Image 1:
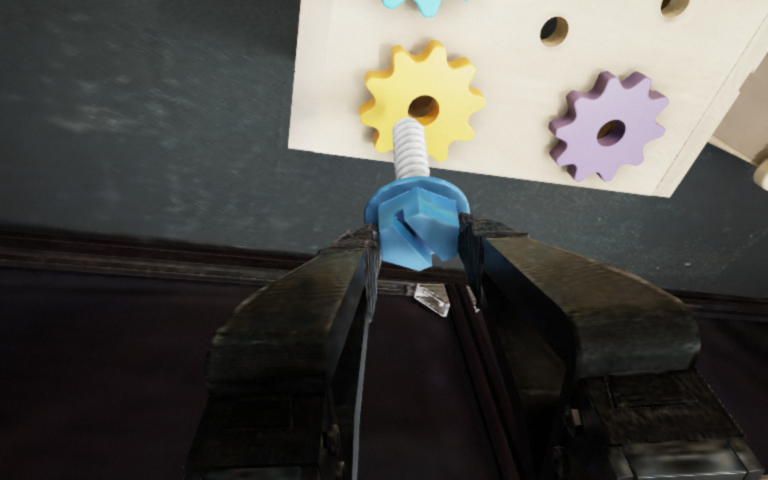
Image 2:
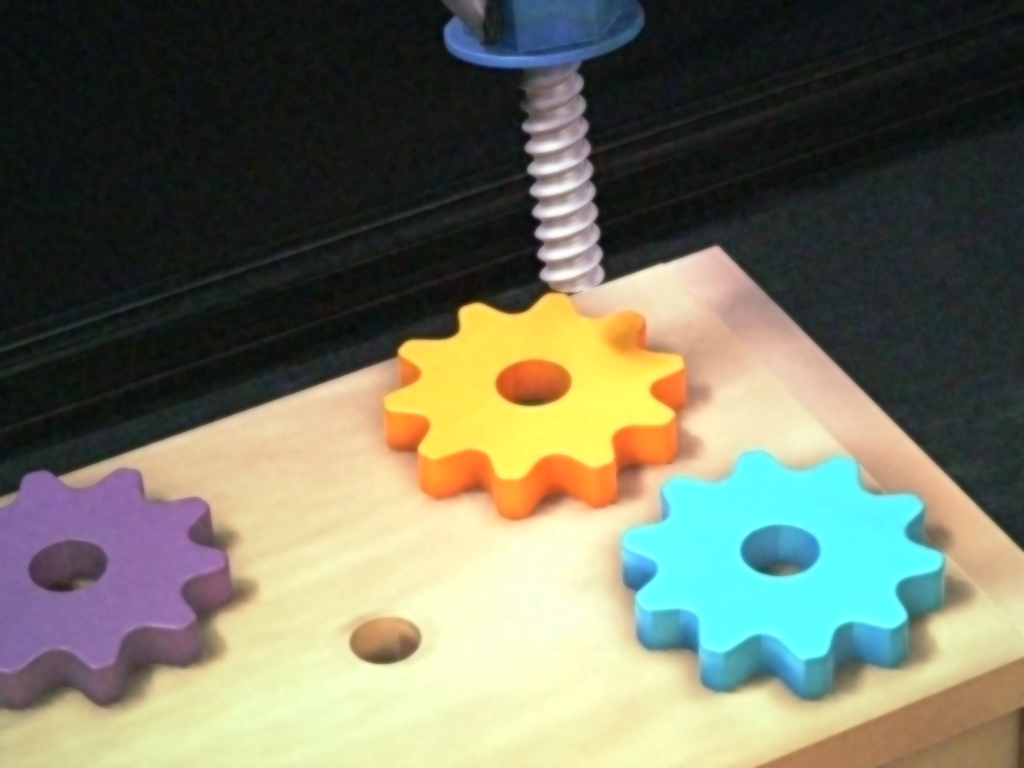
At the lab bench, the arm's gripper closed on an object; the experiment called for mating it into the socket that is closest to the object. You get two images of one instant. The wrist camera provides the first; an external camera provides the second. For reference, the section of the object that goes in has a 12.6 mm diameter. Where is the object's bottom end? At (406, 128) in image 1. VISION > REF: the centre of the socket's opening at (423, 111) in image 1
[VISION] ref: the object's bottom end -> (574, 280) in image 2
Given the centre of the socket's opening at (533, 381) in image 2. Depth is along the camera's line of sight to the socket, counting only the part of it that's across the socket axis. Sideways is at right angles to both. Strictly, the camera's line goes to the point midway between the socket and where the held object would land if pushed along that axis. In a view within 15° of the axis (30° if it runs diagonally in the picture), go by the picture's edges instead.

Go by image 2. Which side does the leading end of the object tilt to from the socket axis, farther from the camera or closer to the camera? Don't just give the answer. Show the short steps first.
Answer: Leading end at (574, 280)
30 mm back along its center line: (556, 121)
If it were straight, that would be at (567, 138)
The difference has a component of 21.0 px farther from the camera
At about 3.29 px/mm, that's 21.0 / 3.29 = 6.4 mm
Its tail end leans asin(6.4 / 30) = 12° that way, so its leading end points closer to the camera
So: Closer
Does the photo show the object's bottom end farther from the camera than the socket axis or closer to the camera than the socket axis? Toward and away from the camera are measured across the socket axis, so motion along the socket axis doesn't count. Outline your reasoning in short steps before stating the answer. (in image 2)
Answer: Image 2: leading end at (574, 280), socket at (533, 381)
Image 1: leading end at (406, 128), socket at (423, 111)
Let g be the gap along the axis, d the offset away from image 2's camera, and s the offset to the right in image 2
s ≈ 8.3 mm
In image 2 it looks 17.3 mm out along the axis: 0.79 g + 0.62 d - 0.01 s = 17.3
In image 1 it looks -8.9 mm across the axis (right is positive): -0.9 d - 0.44 s = -8.9
Solving: g = 17.4 mm, d = 5.8 mm
So: Farther
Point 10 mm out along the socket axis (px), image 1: (428, 120)
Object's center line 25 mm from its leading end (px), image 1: (410, 171)
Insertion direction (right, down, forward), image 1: [-0.12, -0.61, 0.78]
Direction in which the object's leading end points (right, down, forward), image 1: [-0.03, -0.76, 0.65]
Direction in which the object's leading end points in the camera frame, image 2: [0.11, 0.89, 0.43]
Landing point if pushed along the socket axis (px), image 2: (579, 358)
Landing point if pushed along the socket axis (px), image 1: (399, 111)
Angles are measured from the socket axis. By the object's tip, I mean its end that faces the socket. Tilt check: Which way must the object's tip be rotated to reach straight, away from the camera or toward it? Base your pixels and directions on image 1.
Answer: The tip must be rotated 9° away from the camera.
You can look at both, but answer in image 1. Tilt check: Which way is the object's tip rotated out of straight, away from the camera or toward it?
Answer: The tip is rotated 9° toward the camera.
